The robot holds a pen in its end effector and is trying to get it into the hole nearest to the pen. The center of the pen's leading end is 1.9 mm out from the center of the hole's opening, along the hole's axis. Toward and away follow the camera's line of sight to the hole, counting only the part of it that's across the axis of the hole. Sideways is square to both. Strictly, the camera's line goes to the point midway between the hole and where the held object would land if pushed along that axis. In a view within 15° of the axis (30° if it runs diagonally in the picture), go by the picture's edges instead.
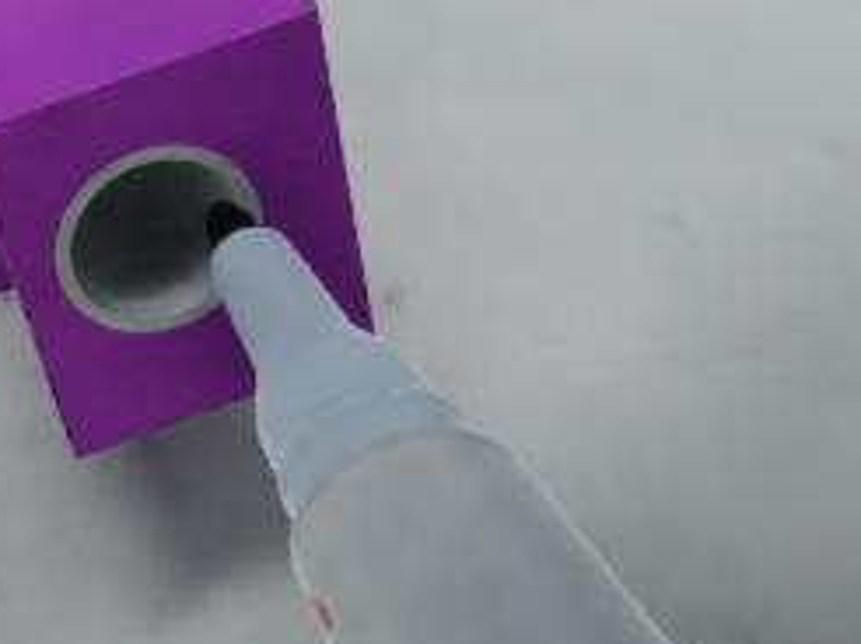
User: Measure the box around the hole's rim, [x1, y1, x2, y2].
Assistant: [70, 159, 247, 319]
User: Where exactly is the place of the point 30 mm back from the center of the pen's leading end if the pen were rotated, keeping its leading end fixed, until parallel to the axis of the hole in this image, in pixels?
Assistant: (453, 496)
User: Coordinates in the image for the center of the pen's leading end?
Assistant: (218, 208)
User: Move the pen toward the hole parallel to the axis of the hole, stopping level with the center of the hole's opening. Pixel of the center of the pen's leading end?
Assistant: (209, 197)
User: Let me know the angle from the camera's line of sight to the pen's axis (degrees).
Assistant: 36°
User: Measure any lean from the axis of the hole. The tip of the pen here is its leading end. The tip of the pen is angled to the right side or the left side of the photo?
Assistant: It is angled to the right side.
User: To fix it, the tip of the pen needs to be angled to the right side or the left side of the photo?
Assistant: It needs to be angled to the left side.
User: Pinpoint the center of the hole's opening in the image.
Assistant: (159, 242)
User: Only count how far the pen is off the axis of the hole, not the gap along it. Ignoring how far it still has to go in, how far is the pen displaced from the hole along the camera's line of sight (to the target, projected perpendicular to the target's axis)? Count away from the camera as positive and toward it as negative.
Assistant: -0.9 mm
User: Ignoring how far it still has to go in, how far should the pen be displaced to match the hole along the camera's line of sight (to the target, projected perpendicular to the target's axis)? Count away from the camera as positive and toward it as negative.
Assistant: +0.9 mm
